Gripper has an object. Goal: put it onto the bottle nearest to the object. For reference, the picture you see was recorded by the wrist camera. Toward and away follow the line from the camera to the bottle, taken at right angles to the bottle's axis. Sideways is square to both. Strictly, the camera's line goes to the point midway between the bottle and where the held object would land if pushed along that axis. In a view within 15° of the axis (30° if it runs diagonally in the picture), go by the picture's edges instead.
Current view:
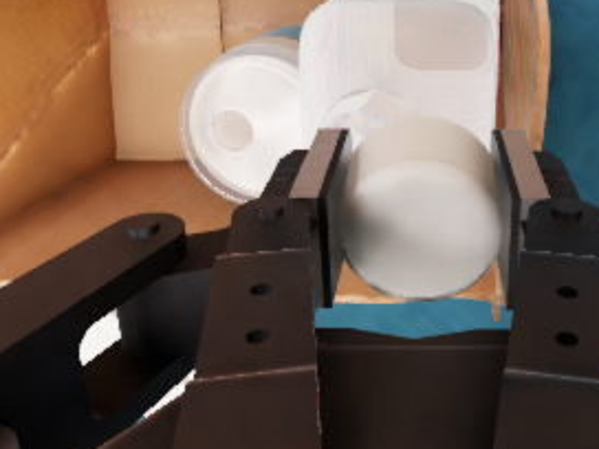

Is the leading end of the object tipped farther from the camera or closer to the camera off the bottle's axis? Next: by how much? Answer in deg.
6° closer
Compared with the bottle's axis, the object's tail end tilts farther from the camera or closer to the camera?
farther
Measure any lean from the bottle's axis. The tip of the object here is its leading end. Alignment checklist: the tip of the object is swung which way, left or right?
left
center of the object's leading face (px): (421, 183)
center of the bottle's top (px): (363, 165)
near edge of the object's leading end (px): (452, 120)
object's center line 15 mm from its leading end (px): (420, 221)
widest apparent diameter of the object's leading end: 151 px
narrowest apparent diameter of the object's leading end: 131 px
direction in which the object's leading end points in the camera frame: [0.02, -0.43, 0.90]
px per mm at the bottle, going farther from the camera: 4.2
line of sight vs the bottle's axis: 22°
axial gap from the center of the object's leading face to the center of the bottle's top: 4.2 mm
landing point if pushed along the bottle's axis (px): (423, 176)
